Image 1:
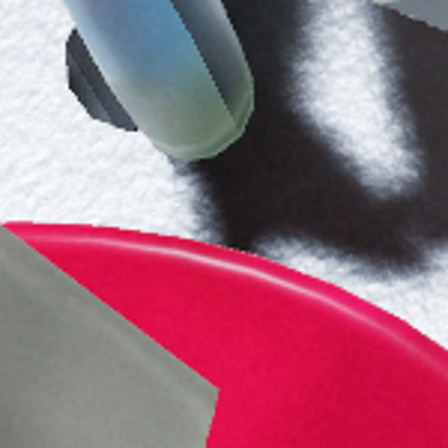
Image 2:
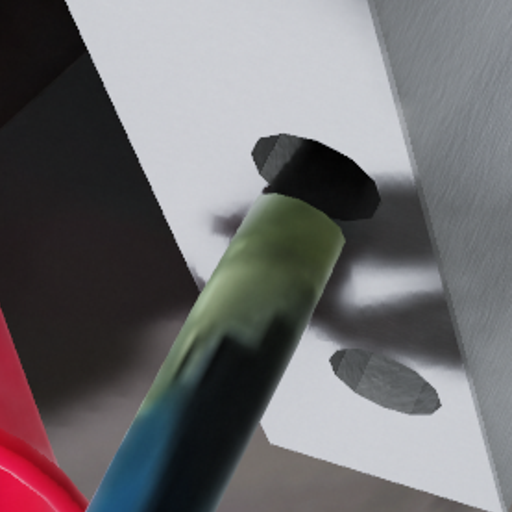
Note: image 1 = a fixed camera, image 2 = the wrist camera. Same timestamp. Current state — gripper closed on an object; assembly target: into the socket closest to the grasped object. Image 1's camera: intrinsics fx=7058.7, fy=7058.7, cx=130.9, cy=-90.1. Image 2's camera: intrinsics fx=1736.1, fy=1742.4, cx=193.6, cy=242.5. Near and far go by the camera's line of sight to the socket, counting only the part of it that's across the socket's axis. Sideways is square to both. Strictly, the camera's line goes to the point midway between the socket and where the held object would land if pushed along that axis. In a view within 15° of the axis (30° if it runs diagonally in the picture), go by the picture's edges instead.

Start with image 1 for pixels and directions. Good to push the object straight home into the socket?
No. Tilt the object's back end 3.2 degrees away from the camera, pivoting on its leading end. Shift the object 0.0015 m left and 0.0061 m away from the camera. Then guide it straight in.
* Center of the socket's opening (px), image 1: (145, 52)
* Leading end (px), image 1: (195, 101)
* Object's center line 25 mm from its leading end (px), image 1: (151, 19)
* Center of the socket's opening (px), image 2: (315, 178)
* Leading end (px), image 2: (299, 222)
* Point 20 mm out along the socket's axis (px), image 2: (224, 355)
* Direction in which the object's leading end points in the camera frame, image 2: [0.44, -0.81, 0.39]
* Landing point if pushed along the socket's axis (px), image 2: (305, 209)
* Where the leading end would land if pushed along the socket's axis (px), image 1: (198, 107)
